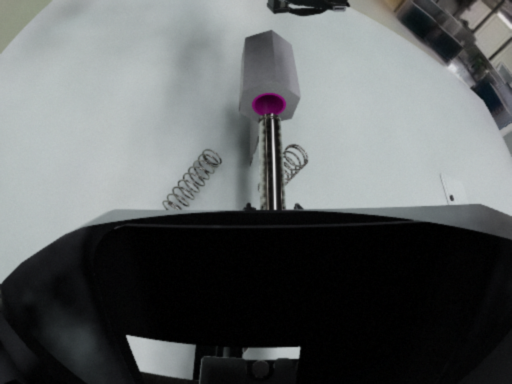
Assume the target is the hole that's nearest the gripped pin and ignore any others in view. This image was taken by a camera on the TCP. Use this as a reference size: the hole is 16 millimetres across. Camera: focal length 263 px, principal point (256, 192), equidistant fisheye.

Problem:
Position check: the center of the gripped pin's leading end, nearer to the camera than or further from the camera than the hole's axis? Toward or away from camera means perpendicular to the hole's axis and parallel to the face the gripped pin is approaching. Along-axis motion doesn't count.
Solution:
further
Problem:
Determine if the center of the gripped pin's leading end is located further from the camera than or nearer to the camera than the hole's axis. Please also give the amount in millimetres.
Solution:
further, 3.8 mm
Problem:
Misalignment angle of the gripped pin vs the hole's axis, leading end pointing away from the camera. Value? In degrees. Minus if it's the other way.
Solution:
-4.3
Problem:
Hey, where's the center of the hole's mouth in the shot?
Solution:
(269, 105)
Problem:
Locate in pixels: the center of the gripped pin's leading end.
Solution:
(269, 119)
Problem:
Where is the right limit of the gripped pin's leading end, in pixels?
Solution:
(280, 118)
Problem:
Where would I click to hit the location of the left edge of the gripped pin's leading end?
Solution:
(258, 119)
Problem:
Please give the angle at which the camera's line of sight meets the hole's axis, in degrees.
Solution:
45.8 degrees
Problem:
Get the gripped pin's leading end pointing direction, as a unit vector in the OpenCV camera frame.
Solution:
[-0.01, -0.93, 0.36]
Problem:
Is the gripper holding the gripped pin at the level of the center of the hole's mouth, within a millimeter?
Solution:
no
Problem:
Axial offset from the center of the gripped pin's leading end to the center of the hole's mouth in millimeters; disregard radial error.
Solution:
7.2 mm
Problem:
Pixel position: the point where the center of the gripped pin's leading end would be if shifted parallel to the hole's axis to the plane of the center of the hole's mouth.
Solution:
(269, 109)
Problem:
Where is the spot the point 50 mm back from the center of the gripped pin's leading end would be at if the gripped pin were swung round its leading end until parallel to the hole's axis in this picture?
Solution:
(272, 204)
